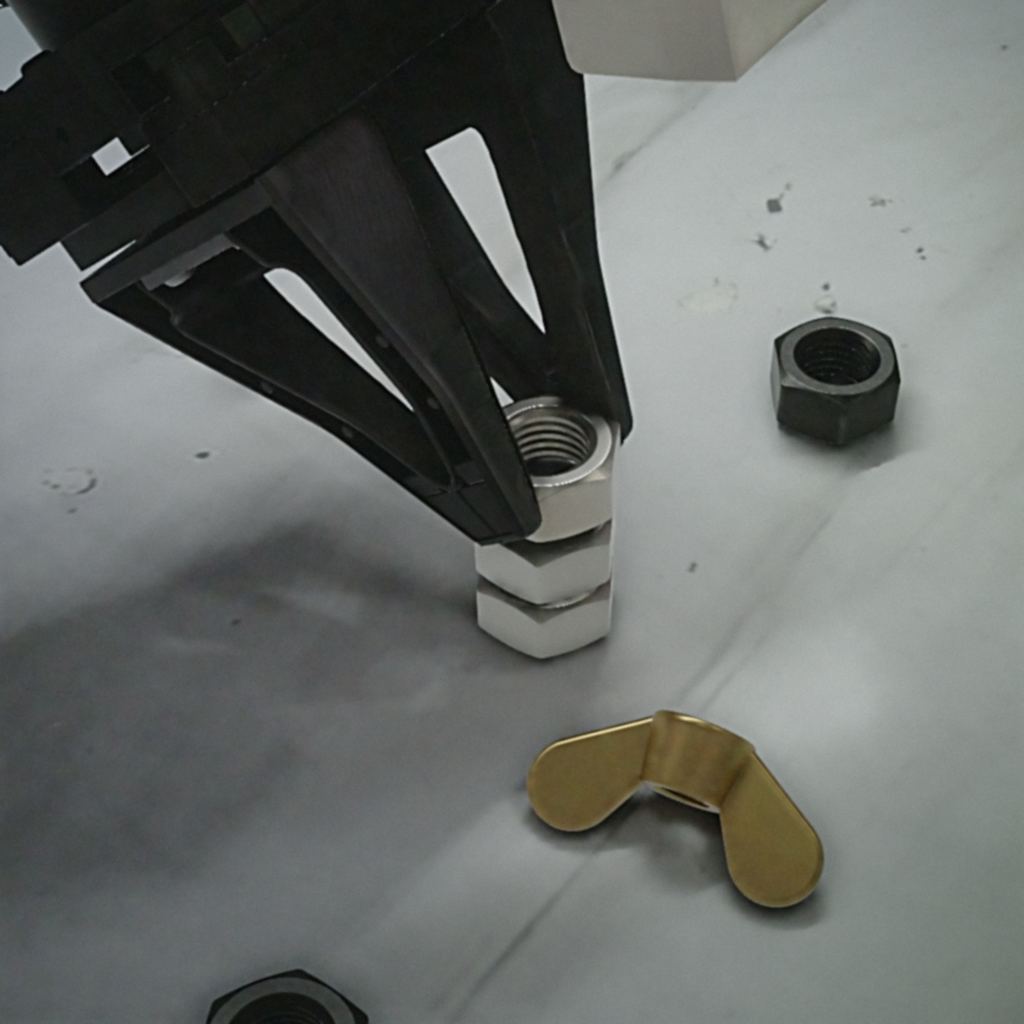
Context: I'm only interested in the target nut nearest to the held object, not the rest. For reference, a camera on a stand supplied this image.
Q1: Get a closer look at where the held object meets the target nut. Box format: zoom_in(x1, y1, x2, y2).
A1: zoom_in(420, 380, 670, 630)
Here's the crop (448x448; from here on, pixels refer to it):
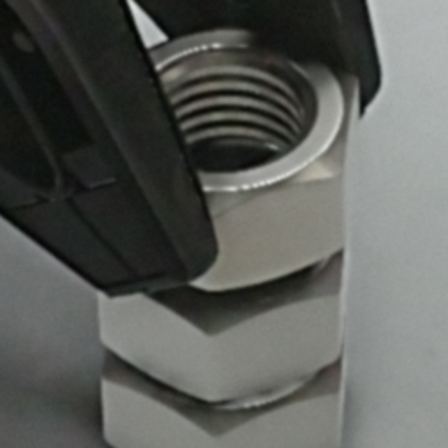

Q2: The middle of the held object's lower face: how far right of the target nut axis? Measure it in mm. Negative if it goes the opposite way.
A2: +0.4

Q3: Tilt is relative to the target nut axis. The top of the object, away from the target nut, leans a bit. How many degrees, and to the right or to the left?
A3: 3° to the left

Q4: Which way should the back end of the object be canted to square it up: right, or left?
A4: It should be canted right.

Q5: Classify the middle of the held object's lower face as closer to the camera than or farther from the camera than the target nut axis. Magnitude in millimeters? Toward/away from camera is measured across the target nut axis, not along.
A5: closer, 0.1 mm
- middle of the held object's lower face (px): (231, 199)
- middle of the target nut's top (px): (227, 222)
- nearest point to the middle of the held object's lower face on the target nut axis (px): (227, 199)
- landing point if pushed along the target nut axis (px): (231, 223)
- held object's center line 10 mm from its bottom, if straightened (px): (231, 125)
